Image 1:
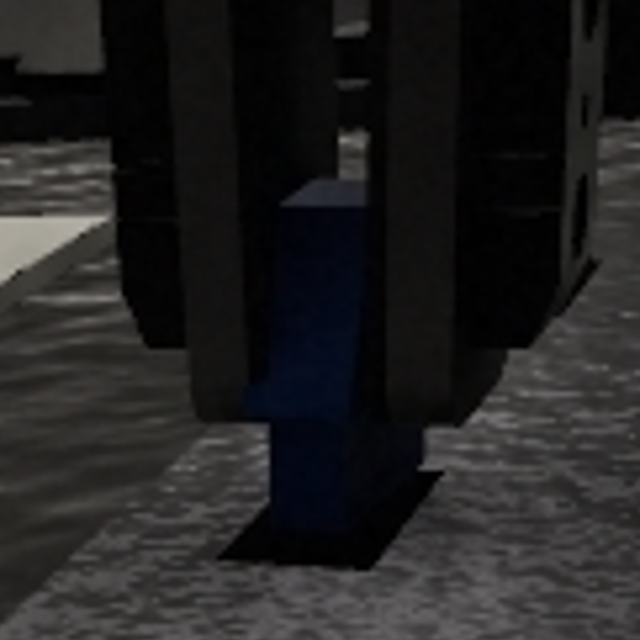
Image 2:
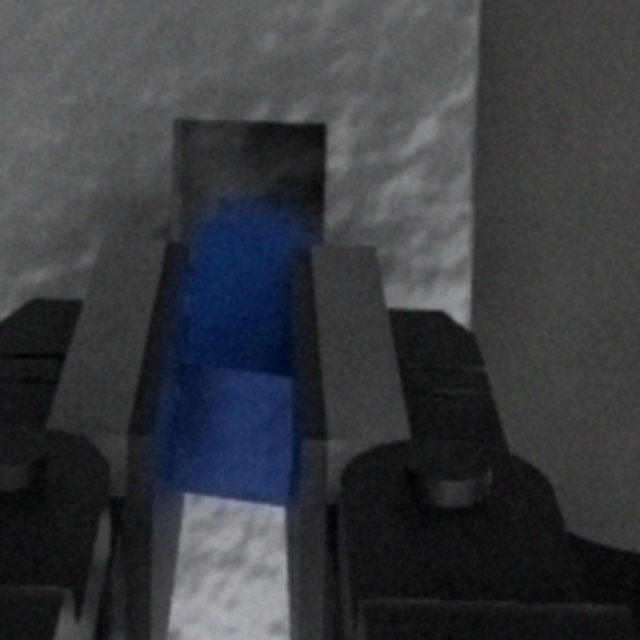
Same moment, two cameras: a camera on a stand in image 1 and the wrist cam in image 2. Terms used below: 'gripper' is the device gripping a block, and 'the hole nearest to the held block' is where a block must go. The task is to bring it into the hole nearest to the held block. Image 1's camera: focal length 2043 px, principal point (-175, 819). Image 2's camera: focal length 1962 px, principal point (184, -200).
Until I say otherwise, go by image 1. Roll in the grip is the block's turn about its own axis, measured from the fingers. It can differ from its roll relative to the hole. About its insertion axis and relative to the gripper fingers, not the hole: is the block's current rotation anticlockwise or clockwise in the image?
clockwise
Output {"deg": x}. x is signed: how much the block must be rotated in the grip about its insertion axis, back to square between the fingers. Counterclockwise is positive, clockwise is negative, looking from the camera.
{"deg": 7}
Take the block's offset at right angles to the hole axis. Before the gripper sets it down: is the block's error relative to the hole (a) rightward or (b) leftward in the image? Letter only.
a
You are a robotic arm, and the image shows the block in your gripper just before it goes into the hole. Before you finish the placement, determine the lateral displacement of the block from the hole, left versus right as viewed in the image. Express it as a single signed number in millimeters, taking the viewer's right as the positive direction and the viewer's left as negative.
+1.4 mm
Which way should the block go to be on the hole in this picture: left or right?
left
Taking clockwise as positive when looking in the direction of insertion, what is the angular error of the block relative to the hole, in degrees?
7°
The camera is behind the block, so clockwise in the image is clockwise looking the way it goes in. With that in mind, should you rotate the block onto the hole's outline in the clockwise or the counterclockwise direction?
Rotate it in the counterclockwise direction.
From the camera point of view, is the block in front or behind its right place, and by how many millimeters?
Behind, 3.4 mm
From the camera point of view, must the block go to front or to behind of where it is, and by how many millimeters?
To front, 3.4 mm
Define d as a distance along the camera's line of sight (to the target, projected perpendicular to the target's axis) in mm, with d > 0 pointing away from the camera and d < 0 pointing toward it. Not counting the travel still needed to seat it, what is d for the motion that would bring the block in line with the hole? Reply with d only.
-3.4
